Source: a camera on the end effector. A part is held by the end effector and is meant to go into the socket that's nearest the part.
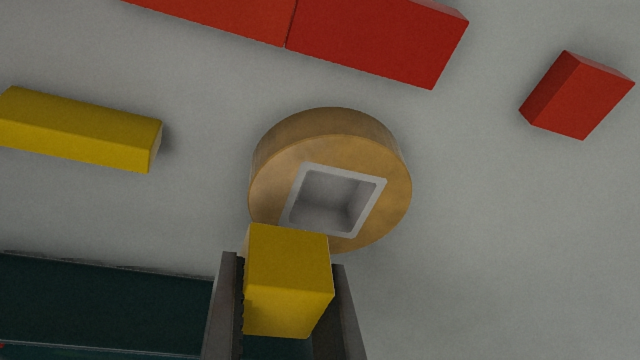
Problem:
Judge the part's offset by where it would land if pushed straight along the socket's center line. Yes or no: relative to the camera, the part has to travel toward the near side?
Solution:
No

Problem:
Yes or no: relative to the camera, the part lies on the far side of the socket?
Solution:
No

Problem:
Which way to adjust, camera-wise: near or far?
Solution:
Far.

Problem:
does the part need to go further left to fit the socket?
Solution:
no

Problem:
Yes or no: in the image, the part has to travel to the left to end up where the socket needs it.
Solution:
No
